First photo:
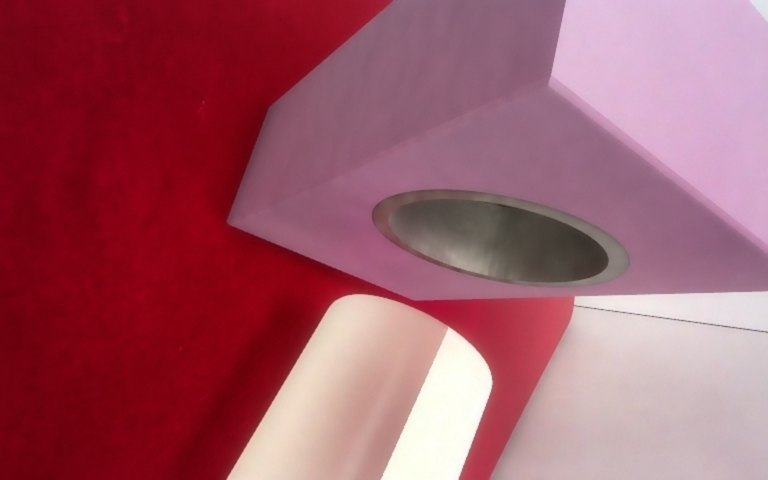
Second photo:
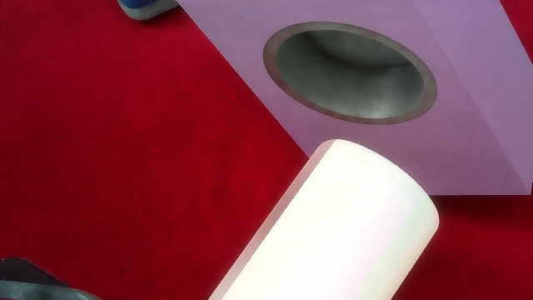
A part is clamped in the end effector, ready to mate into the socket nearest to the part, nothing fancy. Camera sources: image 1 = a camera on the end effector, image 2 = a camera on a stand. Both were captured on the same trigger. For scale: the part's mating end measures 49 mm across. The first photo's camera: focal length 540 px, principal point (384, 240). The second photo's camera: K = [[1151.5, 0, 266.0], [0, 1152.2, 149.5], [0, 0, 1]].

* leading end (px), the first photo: (409, 346)
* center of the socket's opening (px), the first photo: (493, 246)
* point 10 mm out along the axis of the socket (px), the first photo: (484, 286)
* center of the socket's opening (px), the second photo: (349, 76)
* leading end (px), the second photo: (379, 184)
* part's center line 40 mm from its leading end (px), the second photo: (314, 277)
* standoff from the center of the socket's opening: 24.6 mm
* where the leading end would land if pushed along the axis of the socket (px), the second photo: (395, 123)
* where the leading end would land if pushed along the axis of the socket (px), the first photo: (430, 262)
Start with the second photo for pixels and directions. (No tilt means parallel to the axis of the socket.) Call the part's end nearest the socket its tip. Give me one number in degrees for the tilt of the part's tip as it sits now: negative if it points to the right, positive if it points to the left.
-19°
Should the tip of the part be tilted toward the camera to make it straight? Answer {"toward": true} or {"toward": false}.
{"toward": false}
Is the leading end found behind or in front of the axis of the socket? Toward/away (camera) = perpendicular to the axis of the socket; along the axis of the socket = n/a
behind
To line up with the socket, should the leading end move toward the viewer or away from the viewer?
toward
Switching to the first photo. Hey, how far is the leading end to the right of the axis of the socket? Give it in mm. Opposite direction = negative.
-14.8
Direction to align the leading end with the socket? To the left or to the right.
right
